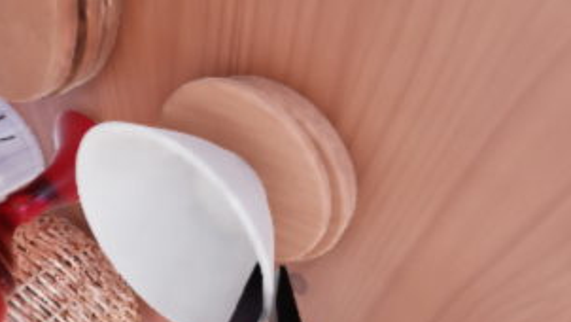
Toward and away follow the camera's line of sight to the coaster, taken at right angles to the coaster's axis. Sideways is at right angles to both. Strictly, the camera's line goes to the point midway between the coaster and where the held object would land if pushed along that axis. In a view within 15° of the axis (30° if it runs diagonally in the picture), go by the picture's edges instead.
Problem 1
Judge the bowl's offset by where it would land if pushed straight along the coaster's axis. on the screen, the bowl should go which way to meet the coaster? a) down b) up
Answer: b

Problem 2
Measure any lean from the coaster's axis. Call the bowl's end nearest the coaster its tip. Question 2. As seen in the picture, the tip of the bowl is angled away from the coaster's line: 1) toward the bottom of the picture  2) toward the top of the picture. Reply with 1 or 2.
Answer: 1

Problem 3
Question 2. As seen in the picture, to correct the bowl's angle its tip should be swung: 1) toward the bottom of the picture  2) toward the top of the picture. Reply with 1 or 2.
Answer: 2

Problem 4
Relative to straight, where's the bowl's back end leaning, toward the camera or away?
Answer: It's leaning toward the camera.

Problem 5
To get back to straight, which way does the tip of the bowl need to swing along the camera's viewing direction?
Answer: Toward the camera

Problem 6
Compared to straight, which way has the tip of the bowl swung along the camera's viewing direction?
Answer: Away from the camera
